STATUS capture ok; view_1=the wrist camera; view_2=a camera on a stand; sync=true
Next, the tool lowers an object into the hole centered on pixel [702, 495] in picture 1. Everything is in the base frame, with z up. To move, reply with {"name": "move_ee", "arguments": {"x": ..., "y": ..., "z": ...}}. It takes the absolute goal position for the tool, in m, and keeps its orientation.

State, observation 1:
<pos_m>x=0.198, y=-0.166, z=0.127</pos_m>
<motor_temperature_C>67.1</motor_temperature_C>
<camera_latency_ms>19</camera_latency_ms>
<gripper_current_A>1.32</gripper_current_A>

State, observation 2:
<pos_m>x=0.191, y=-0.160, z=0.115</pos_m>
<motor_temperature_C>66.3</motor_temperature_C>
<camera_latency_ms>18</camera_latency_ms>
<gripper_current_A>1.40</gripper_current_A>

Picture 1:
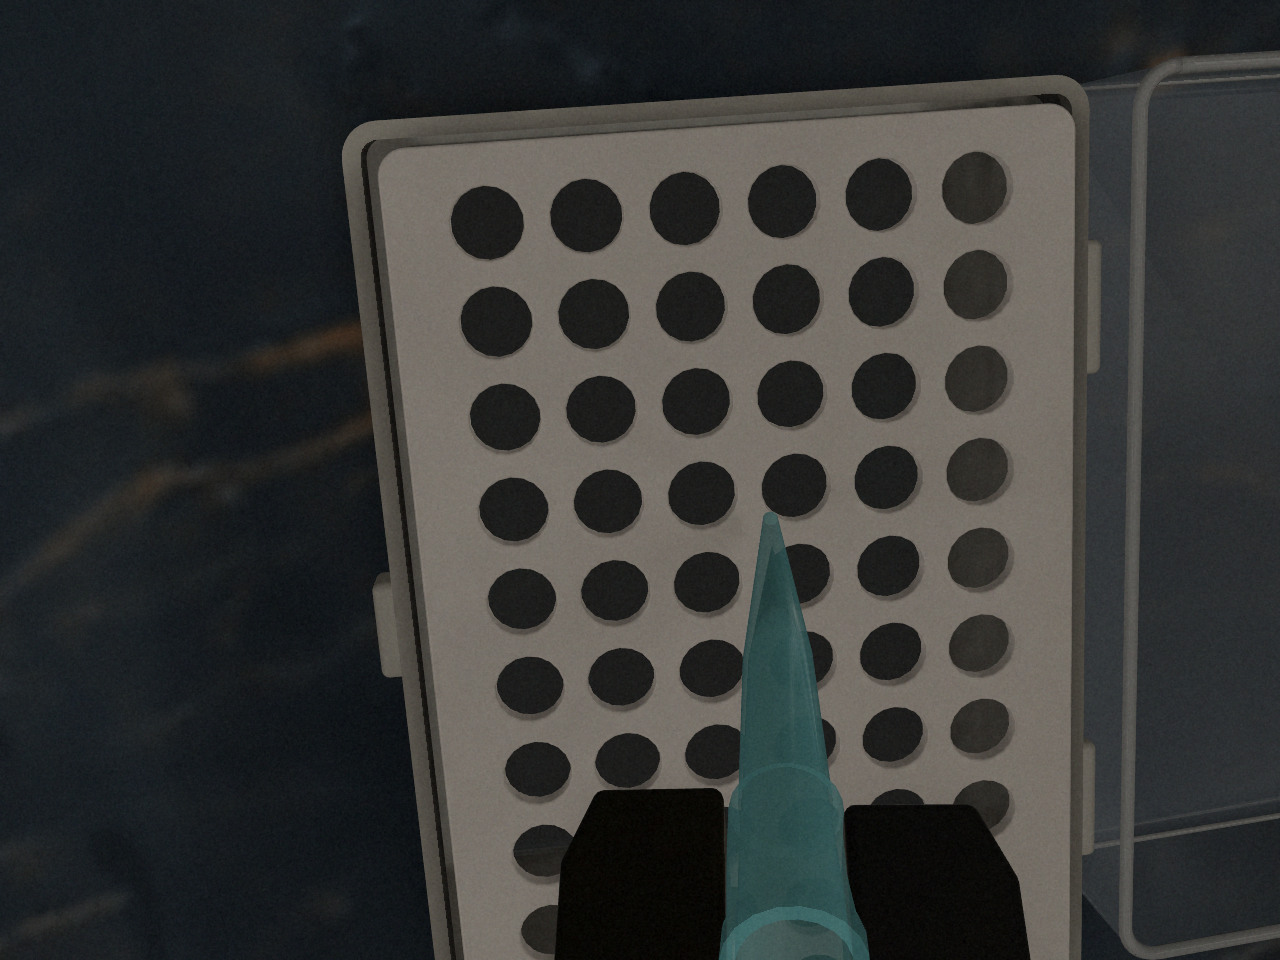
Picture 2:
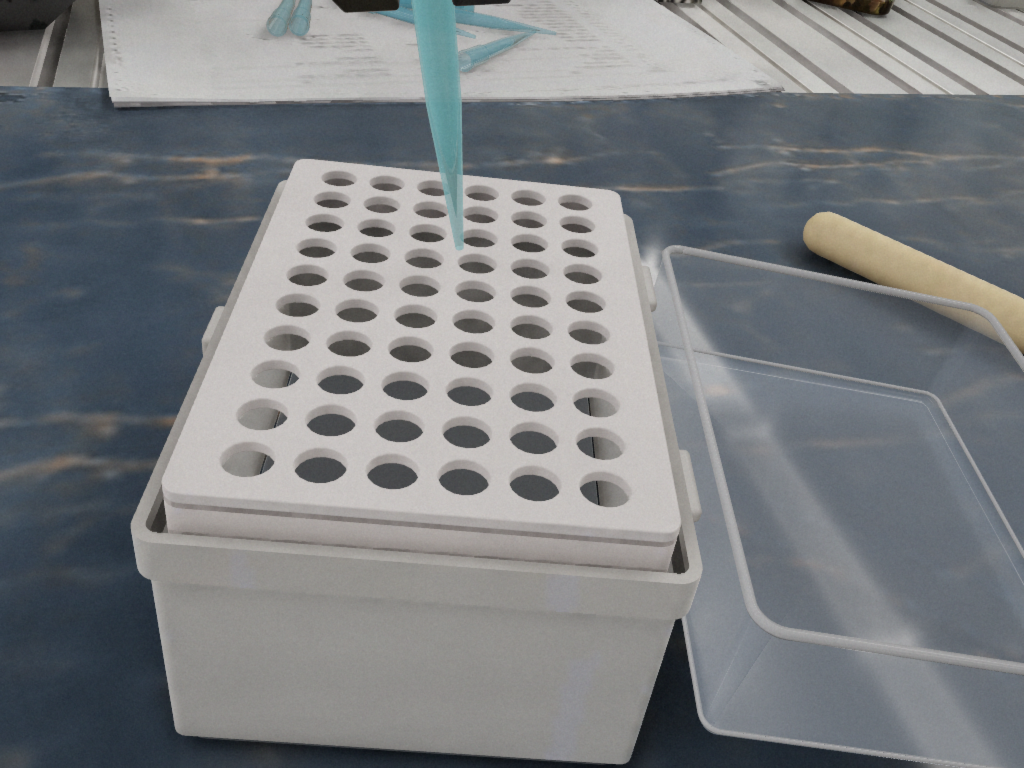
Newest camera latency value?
18 ms

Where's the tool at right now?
x=0.191, y=-0.160, z=0.115
